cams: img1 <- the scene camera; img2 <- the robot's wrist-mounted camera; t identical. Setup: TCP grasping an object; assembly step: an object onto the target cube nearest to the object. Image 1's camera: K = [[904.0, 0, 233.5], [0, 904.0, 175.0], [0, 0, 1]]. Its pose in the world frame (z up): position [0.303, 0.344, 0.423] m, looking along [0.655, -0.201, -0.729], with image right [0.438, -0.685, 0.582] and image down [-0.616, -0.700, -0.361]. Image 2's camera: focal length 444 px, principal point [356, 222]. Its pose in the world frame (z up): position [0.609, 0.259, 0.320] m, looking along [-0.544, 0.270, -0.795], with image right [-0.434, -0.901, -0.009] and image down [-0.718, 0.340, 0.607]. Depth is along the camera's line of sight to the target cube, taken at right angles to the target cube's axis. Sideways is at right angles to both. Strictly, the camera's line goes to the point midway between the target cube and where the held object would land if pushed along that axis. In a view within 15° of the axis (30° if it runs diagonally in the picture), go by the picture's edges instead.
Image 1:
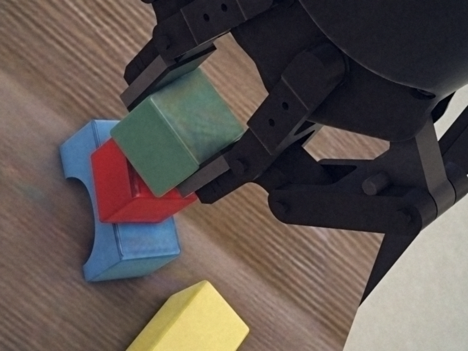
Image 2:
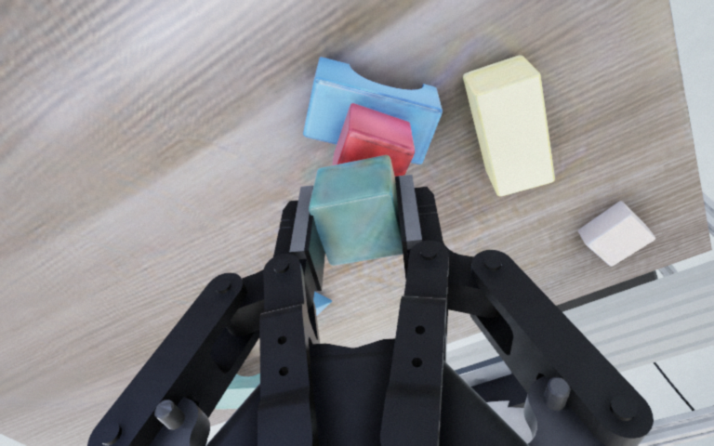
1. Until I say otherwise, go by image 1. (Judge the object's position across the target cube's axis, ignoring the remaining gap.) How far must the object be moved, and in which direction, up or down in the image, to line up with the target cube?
6 mm down

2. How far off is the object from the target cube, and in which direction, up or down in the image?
6 mm up

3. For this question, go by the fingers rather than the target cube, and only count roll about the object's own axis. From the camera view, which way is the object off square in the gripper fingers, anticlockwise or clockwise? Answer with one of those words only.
anticlockwise

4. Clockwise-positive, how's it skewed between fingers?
-6°

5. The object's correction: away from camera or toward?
Away from the camera.

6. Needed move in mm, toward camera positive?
-5 mm

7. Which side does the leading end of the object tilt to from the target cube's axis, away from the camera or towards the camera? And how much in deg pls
Towards, 1°

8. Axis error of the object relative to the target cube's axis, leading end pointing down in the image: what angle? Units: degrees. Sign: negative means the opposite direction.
1

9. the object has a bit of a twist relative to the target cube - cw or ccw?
ccw

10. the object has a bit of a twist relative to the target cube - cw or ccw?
ccw

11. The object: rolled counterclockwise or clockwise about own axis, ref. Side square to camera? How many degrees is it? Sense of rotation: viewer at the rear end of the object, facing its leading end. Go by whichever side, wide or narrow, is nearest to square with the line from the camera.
Clockwise, 2°
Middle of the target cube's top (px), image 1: [163, 161]
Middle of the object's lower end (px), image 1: [156, 148]
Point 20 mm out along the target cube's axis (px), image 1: [192, 141]
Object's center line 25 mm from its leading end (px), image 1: [193, 120]
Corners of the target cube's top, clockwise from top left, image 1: [126, 123], [188, 129], [200, 199], [137, 196]
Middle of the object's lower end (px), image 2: [360, 190]
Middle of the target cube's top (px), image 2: [371, 170]
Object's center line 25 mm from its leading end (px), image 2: [359, 226]
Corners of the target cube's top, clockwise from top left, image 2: [348, 130], [416, 152], [391, 205], [328, 187]
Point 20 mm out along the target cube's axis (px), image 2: [372, 196]
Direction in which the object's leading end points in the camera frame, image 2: [0.03, -0.60, 0.80]
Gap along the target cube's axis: 7 mm
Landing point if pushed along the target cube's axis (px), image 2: [360, 182]
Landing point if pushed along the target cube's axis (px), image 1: [147, 155]
